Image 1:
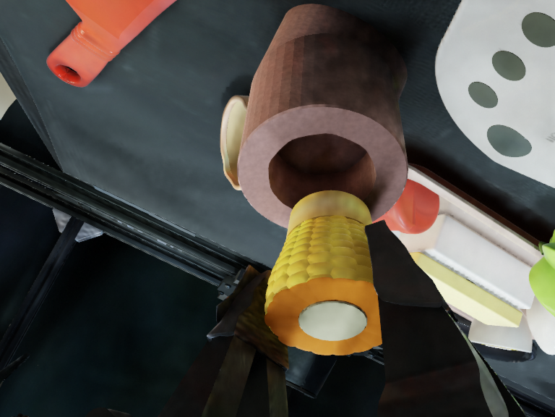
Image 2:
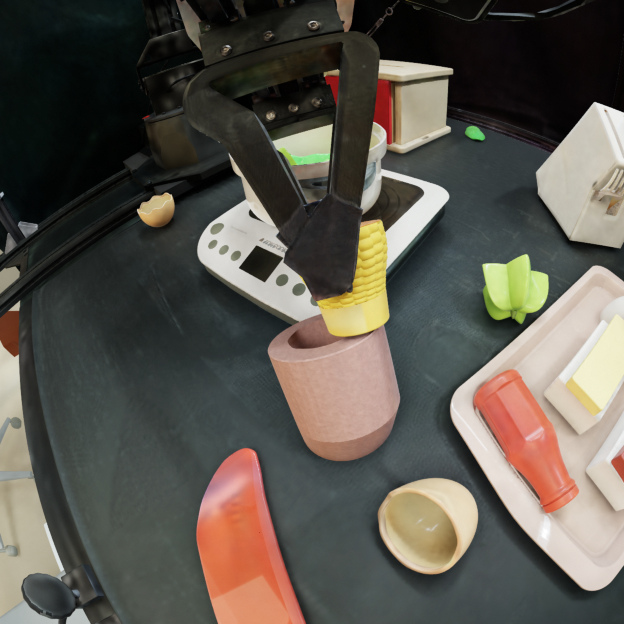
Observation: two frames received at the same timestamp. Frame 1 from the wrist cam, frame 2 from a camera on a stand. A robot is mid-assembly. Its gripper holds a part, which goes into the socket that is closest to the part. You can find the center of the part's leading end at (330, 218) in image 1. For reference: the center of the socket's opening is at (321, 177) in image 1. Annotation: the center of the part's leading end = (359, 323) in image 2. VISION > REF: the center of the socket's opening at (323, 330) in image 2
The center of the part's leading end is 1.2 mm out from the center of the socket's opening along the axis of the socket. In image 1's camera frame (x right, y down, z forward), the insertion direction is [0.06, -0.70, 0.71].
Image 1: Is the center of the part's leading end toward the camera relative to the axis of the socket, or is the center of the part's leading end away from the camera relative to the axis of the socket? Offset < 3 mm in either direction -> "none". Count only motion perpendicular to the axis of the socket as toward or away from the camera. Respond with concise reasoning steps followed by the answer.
Image 1: leading end at (330, 218), socket at (321, 177)
Image 2: leading end at (359, 323), socket at (323, 330)
Let g be the gap along the axis, d the offset away from image 1's camera, and s the offset to the right in image 1
s ≈ 2.8 mm
In image 1 it looks 13.3 mm out along the axis: 0.66 g + 0.75 d - 0.01 s = 13.3
In image 2 it looks -1.6 mm out along the axis: 0.94 g - 0.21 d + 0.27 s = -1.6
Solving: g = 1.2 mm, d = 16.7 mm
Answer: Away

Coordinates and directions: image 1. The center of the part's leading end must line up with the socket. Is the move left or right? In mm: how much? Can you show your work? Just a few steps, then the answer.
Leading end at (330, 218), socket at (321, 177)
Gap along the axis ≈ 1.2 mm
Pushed straight in, it lands at (330, 215)
Its miss has a component of 8.8 px right
Scale that way ≈ 3.18 px/mm
Offset = 8.8 / 3.18 = 2.8 mm
Answer: Left, 2.8 mm

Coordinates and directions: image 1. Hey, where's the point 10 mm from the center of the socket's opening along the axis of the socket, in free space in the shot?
(321, 199)

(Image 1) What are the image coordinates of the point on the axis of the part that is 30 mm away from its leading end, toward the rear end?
(332, 293)

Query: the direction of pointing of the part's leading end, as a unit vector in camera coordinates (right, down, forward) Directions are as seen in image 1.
[0.05, -0.70, 0.71]

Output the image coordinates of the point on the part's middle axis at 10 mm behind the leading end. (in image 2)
(353, 301)

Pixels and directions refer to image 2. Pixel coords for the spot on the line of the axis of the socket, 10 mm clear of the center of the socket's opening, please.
(316, 309)

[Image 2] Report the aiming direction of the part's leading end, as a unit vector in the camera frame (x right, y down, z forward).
[0.28, 0.92, 0.27]

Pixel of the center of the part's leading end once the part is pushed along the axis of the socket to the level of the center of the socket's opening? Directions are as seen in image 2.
(359, 326)

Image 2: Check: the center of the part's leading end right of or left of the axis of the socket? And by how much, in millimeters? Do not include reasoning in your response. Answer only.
Right, 15.3 mm
